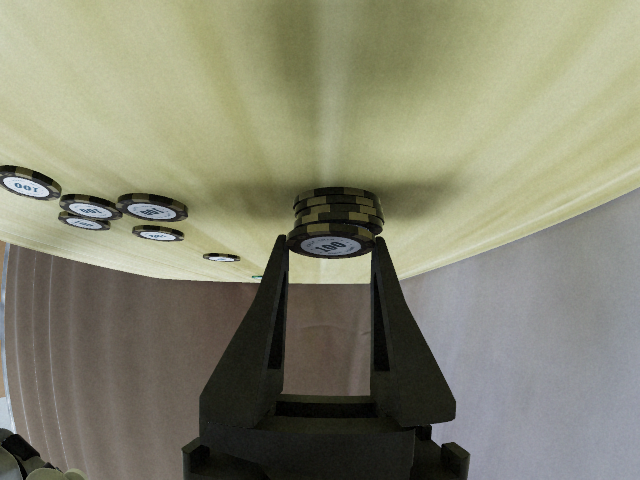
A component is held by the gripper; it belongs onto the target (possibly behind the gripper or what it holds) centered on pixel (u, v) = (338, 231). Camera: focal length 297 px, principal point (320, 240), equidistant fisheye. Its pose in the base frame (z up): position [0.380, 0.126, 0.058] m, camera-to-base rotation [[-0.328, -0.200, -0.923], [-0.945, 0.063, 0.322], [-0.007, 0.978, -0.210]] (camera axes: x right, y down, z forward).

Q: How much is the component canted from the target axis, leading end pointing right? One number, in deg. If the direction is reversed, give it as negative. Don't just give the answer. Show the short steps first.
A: Leading end at (330, 240)
10 mm back along its center line: (330, 261)
If it were straight, that would be at (330, 262)
The difference has a component of 0.4 px left
At about 2.27 px/mm, that's 0.4 / 2.27 = 0.2 mm
Its rear end leans asin(0.2 / 10) = 1° that way, so its leading end points right
Final answer: 1
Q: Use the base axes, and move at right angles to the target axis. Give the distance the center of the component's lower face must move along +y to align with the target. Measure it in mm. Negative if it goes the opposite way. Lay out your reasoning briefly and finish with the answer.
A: Move right ≈ 3.3 mm, along [-0.28, -0.96, 0.00]
Move farther from the camera ≈ -0.3 mm, along [-0.96, 0.28, 0.00]
y: 3.3 × -0.96 + -0.3 × 0.28 = -3.3 mm
Final answer: -3.3
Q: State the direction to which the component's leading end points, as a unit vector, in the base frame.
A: [-0.12, 0.02, -0.99]
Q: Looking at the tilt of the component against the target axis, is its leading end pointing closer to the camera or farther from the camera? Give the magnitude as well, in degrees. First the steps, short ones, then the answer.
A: If it were straight, the component would be seen about 78° from end-on
It's seen about 71° from end-on
Its rear end leans 78 - 71 = 7° closer to the camera, so its leading end points farther from the camera
Final answer: Farther, 7°
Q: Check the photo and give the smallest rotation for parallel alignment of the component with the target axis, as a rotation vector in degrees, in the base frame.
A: [-1, -7, 0]
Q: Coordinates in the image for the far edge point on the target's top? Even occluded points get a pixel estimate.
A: (337, 241)
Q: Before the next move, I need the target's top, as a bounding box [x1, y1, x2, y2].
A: [294, 219, 383, 241]
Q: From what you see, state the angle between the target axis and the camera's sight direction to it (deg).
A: 76°
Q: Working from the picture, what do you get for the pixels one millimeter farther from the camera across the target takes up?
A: 0.5
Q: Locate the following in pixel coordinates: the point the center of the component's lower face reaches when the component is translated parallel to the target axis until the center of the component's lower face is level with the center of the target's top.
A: (330, 232)
